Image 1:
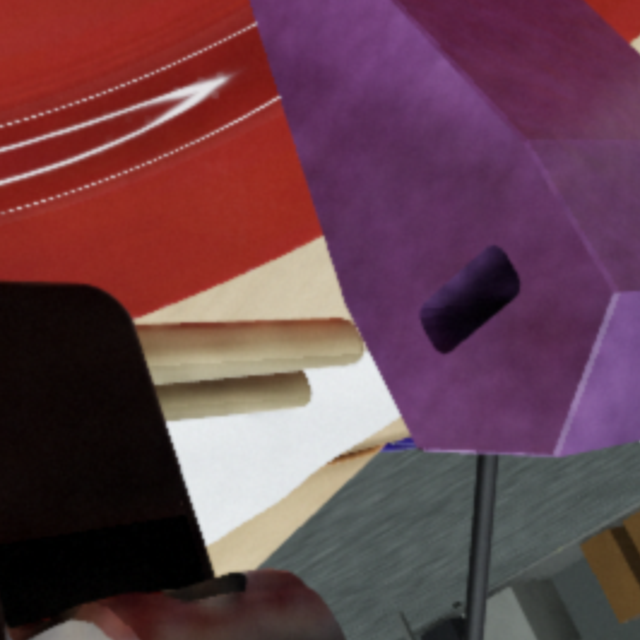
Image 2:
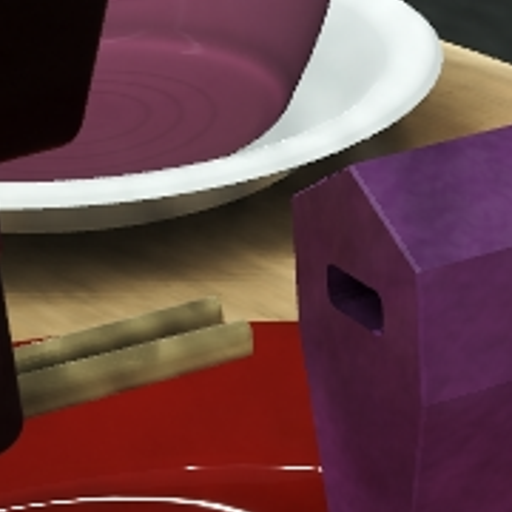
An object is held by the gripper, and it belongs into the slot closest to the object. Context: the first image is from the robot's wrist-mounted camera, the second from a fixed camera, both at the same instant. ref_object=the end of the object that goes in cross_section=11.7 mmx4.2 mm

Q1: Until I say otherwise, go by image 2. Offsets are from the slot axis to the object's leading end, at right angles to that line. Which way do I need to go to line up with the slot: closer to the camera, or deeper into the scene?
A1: Deeper into the scene.
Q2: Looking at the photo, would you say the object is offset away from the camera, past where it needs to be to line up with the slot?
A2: No
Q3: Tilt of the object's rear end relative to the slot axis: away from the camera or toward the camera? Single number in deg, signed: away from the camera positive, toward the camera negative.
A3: 3
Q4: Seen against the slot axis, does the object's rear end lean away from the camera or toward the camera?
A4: Away
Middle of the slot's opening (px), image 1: (468, 300)
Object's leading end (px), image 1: (323, 363)
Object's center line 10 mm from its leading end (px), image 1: (243, 369)
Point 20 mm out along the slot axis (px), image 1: (324, 313)
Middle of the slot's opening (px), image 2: (354, 299)
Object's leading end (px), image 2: (232, 325)
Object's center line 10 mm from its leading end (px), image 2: (154, 346)
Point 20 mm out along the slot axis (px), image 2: (208, 339)
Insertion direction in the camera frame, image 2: [0.85, -0.24, 0.47]
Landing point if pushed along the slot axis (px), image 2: (370, 287)
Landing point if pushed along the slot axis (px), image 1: (456, 347)
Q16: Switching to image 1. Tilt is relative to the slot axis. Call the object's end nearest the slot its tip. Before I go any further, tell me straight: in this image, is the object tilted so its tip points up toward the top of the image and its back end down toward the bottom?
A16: No
